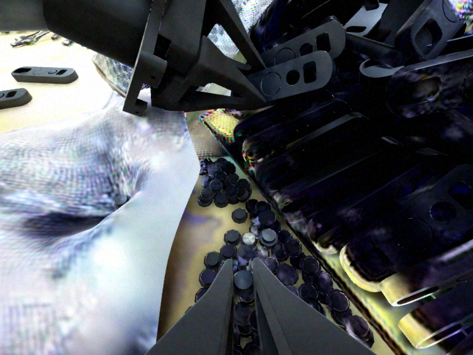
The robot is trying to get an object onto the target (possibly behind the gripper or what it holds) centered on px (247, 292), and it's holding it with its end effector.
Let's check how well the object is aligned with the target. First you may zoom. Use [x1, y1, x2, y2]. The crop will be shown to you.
[180, 240, 280, 340]
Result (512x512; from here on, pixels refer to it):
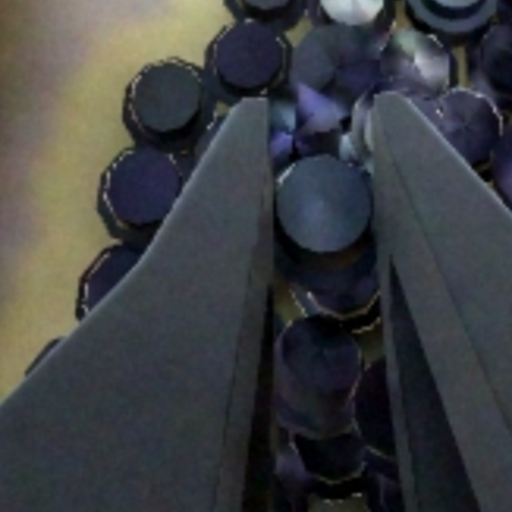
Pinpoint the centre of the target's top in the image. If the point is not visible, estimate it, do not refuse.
(343, 267)
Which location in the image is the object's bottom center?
(322, 225)
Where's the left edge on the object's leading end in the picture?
(256, 225)
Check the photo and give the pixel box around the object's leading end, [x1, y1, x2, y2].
[257, 162, 387, 295]
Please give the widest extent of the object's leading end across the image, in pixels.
136 px
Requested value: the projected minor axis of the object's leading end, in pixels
129 px
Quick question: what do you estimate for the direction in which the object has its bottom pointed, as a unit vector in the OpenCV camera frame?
[0.00, 0.76, 0.66]
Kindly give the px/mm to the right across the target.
8.3
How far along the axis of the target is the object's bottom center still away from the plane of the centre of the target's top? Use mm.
Hard to tell from nearly end-on: roughly 18 to 34 mm. A side view would help.
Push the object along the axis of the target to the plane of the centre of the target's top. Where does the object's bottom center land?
(321, 283)
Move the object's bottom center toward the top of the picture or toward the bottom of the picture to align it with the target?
up
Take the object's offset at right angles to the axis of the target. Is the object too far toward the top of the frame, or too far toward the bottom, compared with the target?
Too far toward the bottom
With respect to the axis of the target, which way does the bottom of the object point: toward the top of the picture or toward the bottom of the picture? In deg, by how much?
down, 10°
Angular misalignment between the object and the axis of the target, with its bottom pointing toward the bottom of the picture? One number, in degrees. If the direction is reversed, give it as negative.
10
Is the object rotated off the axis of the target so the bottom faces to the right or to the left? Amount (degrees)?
left, 1°
